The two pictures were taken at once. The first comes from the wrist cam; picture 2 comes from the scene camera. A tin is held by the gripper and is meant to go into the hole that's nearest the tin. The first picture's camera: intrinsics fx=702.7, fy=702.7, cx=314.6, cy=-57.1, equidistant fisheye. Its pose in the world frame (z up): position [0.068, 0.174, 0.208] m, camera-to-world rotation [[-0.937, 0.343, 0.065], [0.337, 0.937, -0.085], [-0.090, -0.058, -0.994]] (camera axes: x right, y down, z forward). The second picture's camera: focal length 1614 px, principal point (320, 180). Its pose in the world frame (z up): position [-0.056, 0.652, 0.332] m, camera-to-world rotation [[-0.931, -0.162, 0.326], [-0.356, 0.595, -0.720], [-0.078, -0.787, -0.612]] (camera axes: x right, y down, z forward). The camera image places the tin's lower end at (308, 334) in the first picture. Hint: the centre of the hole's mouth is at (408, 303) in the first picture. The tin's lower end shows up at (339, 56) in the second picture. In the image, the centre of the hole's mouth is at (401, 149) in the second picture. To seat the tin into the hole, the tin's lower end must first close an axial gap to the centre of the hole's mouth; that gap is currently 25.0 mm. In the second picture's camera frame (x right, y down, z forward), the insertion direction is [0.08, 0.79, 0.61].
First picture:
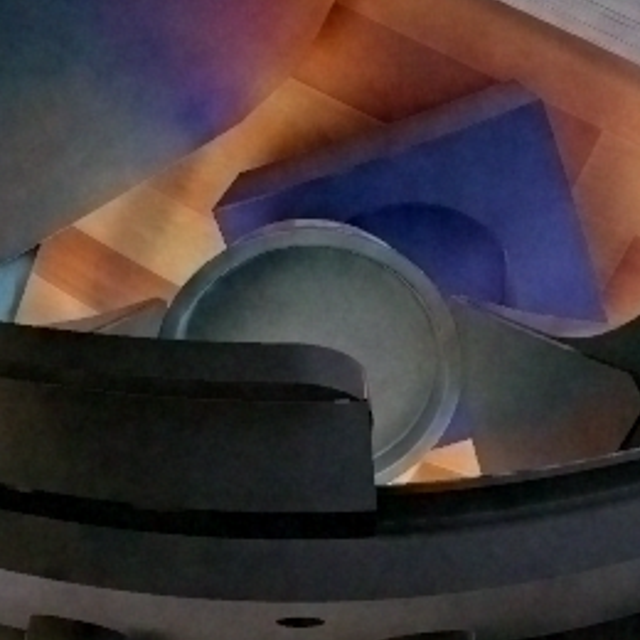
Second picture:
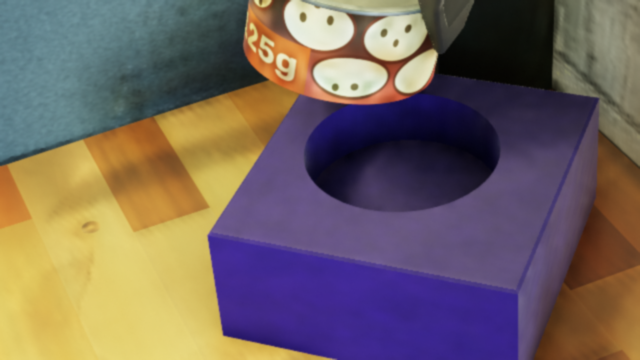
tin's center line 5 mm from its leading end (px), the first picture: (308, 339)
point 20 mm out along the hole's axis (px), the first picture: (411, 335)
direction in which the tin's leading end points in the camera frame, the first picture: [-0.01, 0.27, 0.96]
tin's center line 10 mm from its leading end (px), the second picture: (343, 28)
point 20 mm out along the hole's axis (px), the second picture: (398, 98)
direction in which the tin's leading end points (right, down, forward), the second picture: [-0.14, 0.84, 0.53]
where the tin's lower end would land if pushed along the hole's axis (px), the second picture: (344, 119)
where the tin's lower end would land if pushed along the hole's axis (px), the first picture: (317, 294)

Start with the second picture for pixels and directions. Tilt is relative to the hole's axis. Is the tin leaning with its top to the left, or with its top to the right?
Top to the right

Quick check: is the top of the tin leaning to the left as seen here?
No.

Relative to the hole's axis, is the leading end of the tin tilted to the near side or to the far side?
near side

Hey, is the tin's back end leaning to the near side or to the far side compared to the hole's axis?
far side

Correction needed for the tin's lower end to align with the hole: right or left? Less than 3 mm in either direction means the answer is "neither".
right

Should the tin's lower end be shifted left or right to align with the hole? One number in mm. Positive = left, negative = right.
-17.9

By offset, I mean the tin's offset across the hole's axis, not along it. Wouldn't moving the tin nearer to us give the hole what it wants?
Yes

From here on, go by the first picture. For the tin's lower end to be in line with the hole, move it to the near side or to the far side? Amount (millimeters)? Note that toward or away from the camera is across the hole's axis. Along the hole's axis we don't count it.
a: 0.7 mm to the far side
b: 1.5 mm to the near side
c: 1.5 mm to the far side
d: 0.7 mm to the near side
c
